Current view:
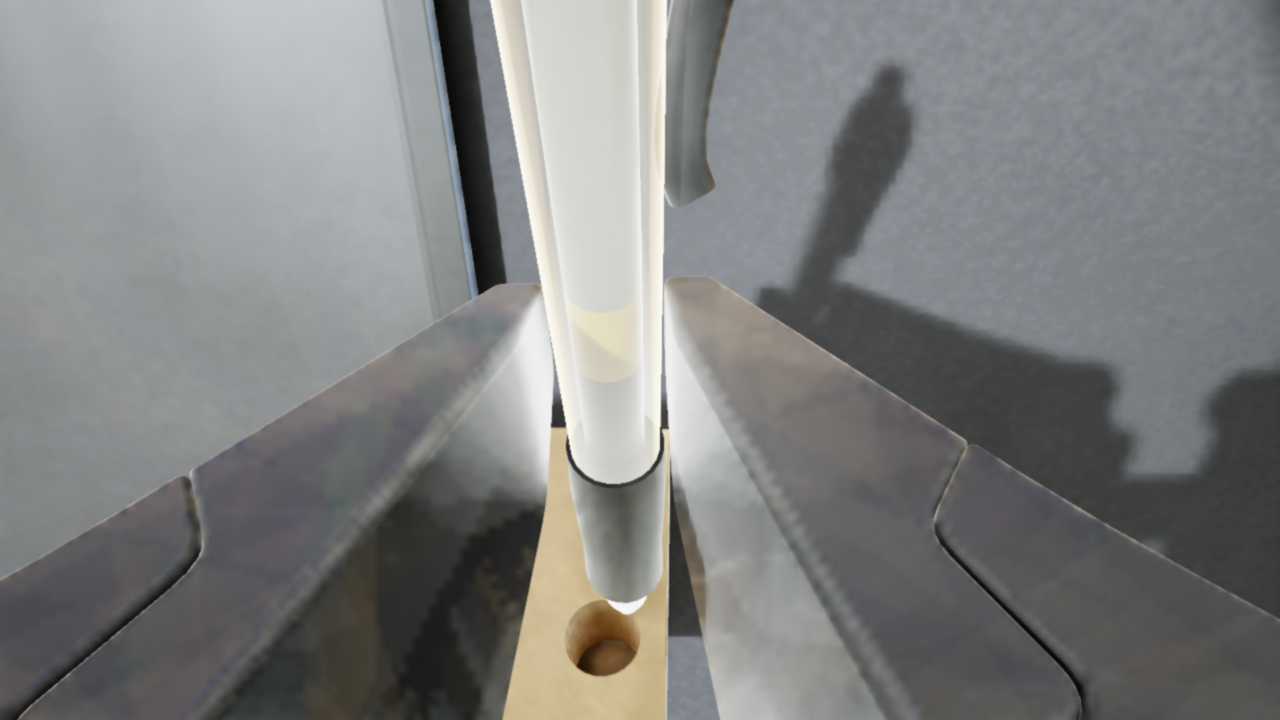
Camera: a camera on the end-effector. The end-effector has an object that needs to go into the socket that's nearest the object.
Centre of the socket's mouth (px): (602, 636)
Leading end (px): (627, 603)
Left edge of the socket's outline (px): (564, 643)
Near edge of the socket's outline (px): (607, 675)
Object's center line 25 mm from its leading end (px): (622, 546)
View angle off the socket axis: 19.3°
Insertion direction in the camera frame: [0.03, 0.62, 0.79]
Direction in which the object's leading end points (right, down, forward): [0.01, 0.57, 0.82]
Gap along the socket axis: 6 mm
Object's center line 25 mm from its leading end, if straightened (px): (620, 536)
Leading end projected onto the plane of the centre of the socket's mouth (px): (628, 616)
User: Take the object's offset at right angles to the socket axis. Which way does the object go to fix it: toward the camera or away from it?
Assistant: Toward the camera, 3 mm.
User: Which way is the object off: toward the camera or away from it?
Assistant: Away from the camera, 3 mm.
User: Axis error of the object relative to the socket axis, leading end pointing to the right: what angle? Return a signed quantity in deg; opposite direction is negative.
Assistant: -0.3
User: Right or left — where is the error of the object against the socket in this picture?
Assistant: Right
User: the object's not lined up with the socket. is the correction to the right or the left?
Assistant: to the left
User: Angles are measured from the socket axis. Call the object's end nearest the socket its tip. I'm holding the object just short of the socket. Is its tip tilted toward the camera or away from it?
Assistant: Away from the camera.
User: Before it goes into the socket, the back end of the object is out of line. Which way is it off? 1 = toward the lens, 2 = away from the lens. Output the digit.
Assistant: 1
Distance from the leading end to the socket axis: 6 mm
